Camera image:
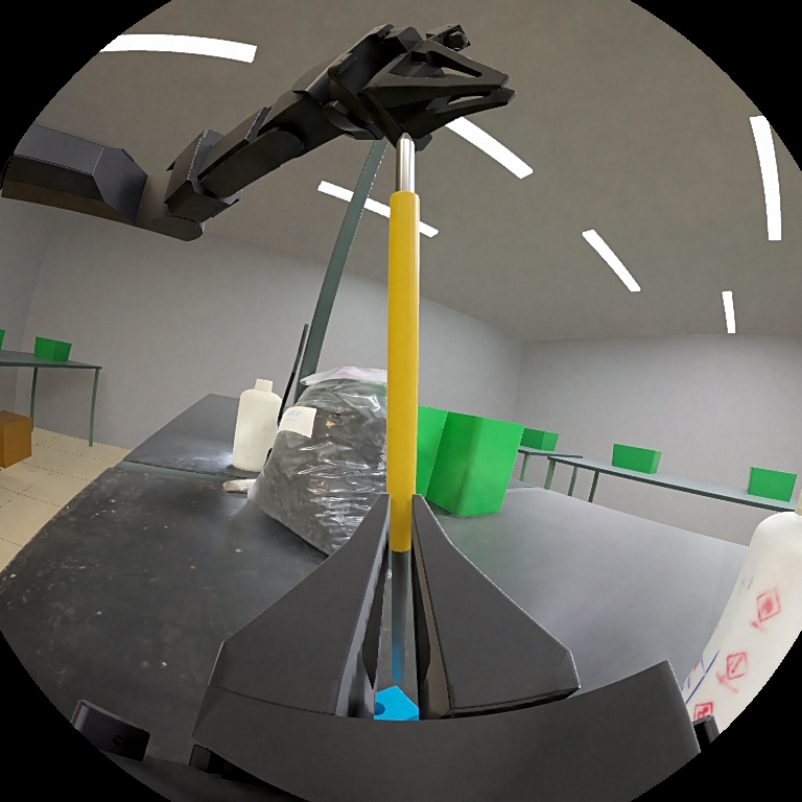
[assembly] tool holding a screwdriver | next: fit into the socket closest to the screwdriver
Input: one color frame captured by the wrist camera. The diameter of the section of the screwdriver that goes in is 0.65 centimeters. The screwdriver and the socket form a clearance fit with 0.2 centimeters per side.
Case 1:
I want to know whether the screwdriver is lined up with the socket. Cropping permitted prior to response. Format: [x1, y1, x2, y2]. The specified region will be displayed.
[320, 610, 430, 720]
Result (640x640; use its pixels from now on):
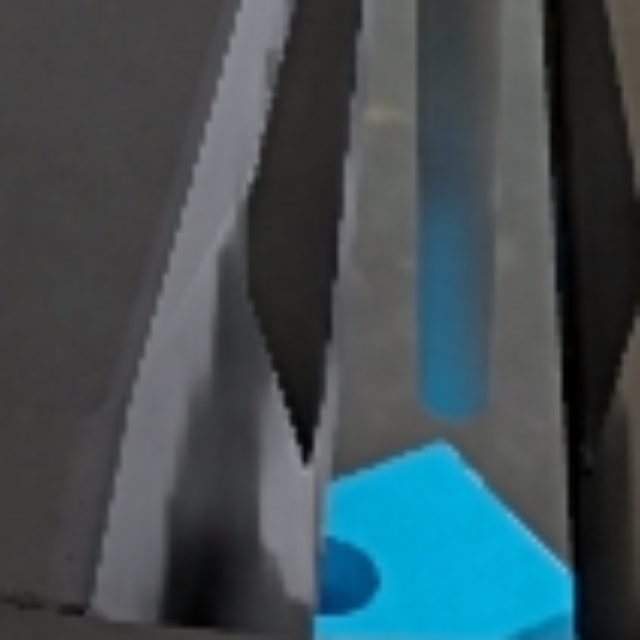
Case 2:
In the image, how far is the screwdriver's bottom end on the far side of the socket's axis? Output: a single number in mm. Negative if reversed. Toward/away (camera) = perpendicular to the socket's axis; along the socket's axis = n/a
9.0
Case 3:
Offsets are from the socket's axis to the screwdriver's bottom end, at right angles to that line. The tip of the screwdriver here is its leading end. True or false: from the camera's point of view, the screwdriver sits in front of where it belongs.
False
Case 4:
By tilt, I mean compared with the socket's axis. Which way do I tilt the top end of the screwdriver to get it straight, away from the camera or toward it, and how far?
Away from the camera, 10 degrees
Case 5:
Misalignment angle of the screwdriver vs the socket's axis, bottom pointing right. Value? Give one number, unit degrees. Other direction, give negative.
8
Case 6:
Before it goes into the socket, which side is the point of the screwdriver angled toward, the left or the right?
It's angled toward the right.
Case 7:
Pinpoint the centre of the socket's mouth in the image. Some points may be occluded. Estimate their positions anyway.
[324, 575]
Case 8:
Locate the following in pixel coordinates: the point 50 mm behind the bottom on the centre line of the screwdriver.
[460, 66]
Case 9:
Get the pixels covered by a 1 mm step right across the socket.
10.5
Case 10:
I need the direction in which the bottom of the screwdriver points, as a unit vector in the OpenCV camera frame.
[-0.01, 0.99, 0.13]
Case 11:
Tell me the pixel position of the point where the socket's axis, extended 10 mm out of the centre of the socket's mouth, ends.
[339, 522]
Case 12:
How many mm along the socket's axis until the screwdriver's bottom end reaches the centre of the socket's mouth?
23.5 mm
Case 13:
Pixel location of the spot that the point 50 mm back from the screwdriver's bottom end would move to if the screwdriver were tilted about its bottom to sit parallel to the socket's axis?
[564, 13]
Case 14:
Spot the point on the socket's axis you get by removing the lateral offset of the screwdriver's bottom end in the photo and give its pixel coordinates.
[361, 442]
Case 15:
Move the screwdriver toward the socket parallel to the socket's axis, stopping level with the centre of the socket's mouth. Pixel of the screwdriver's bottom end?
[413, 529]
